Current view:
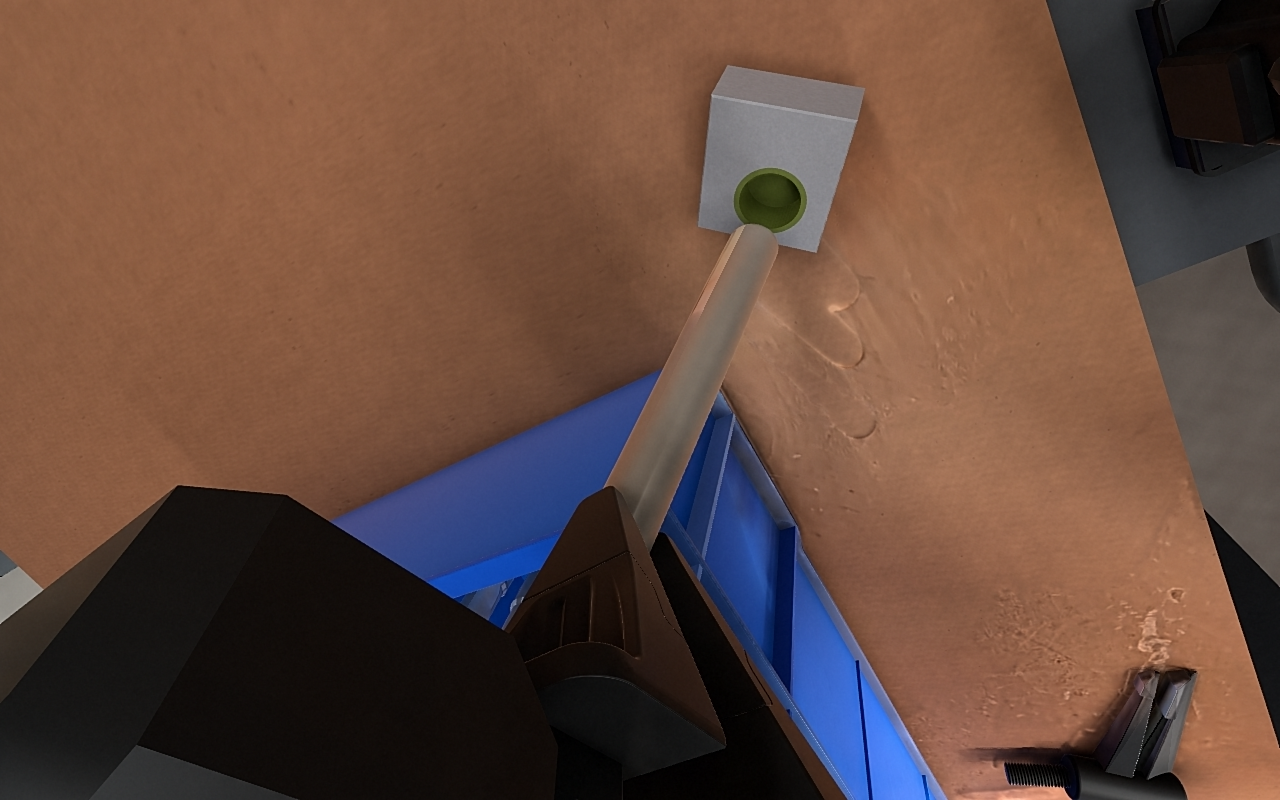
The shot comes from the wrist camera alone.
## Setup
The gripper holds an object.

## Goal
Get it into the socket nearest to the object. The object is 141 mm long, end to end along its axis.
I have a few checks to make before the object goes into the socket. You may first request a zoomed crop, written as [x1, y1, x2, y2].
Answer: [610, 140, 920, 450]
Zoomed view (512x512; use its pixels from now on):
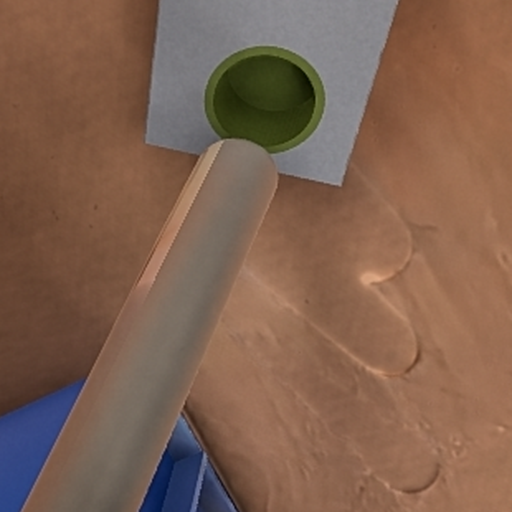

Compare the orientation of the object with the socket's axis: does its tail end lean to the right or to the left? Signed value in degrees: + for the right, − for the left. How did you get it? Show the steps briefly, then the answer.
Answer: Leading end at [239, 168]
50 mm back along its center line: [163, 333]
If it were straight, that would be at [183, 326]
The difference has a component of 17.1 px to the left
At about 5.24 px/mm, that's 17.1 / 5.24 = 3.3 mm
Its tail end leans asin(3.3 / 50) = 4° that way, so its leading end points to the right
Final answer: -4

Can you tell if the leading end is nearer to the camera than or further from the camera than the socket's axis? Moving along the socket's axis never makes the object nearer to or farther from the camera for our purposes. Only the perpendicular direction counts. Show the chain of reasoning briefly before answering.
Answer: Leading end at [239, 168], socket at [263, 102]
Gap along the axis ≈ 23.4 mm
Pushed straight in, it lands at [260, 108]
Its miss has a component of 6.7 px further from the camera
Scale that way ≈ 3.83 px/mm
Offset = 6.7 / 3.83 = 1.7 mm
Final answer: further

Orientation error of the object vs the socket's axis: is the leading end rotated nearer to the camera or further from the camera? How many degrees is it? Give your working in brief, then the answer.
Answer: Leading end at [239, 168]
50 mm back along its center line: [163, 333]
If it were straight, that would be at [183, 326]
The difference has a component of 14.7 px further from the camera
At about 3.62 px/mm, that's 14.7 / 3.62 = 4.1 mm
Its tail end leans asin(4.1 / 50) = 5° that way, so its leading end points nearer to the camera
Final answer: 5° nearer
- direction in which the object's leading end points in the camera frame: [0.39, -0.77, 0.50]
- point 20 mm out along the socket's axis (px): [245, 153]
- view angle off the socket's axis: 34°
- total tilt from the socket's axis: 6°
